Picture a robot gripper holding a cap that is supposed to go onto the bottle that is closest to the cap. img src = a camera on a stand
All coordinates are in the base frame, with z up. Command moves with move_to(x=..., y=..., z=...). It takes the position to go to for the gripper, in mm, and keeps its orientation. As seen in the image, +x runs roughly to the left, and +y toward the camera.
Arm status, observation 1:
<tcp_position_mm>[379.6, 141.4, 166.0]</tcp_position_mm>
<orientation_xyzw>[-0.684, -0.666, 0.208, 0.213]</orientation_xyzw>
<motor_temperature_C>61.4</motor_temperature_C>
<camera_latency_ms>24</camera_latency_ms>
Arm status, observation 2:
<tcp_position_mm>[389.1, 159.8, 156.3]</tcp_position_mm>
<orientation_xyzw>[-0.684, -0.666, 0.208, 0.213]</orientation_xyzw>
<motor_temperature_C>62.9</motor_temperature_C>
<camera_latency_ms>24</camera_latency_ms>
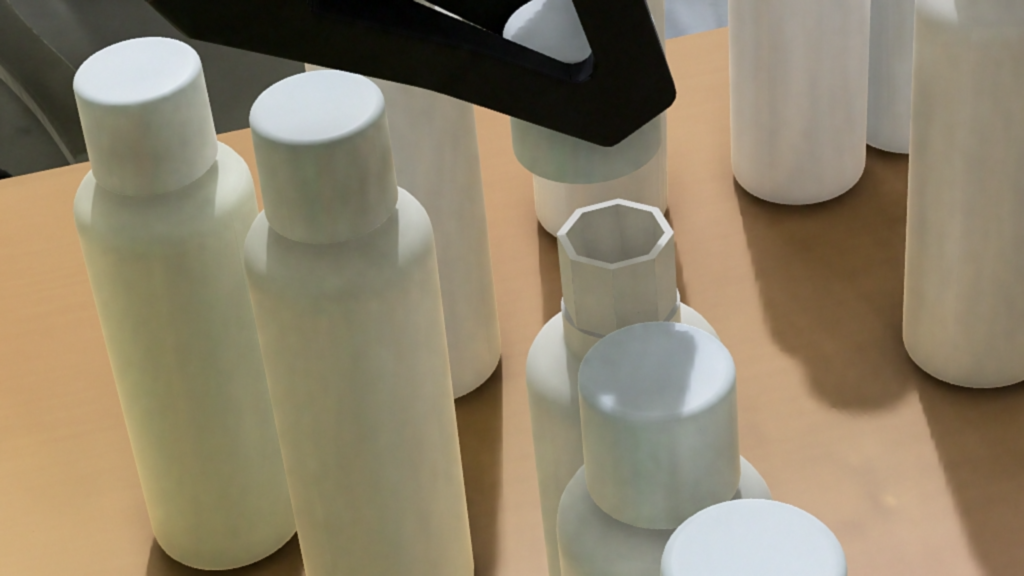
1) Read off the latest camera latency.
24 ms
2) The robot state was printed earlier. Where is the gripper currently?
[389.1, 159.8, 156.3]
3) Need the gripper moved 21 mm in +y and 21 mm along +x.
move_to(x=410.1, y=180.8, z=156.3)
